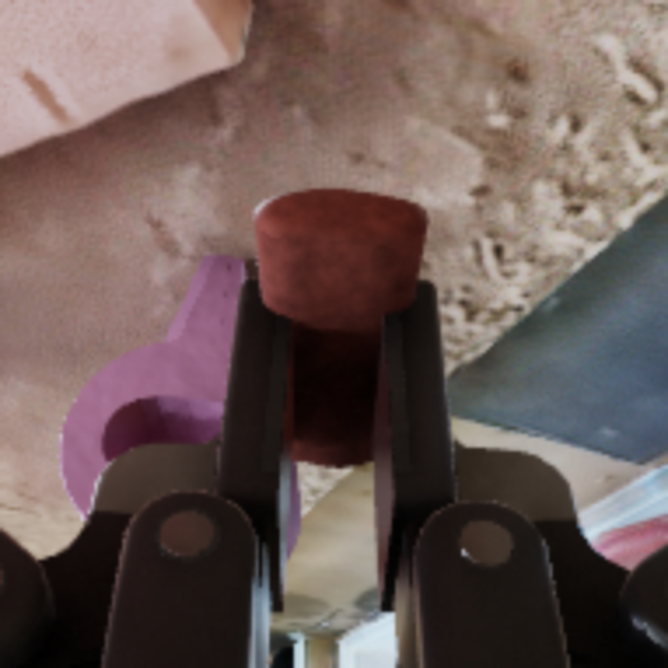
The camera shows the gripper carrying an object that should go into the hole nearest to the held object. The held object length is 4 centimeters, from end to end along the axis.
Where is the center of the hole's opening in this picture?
[173, 438]

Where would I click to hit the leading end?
[332, 439]

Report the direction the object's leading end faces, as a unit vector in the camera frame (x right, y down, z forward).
[-0.12, 0.75, 0.65]

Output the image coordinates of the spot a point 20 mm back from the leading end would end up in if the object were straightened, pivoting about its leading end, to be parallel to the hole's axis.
[331, 365]

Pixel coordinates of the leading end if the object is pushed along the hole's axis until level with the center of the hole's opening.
[333, 467]

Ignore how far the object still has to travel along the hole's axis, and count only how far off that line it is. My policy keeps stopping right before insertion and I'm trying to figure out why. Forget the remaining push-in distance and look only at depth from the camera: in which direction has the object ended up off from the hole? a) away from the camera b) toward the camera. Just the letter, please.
b

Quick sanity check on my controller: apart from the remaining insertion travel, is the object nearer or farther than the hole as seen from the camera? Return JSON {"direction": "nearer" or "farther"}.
{"direction": "nearer"}

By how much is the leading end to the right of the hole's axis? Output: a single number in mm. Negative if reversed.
23.8

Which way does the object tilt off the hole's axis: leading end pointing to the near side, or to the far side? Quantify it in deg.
12° to the near side

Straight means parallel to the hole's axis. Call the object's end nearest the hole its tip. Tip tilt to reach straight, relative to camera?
12° away from the camera.
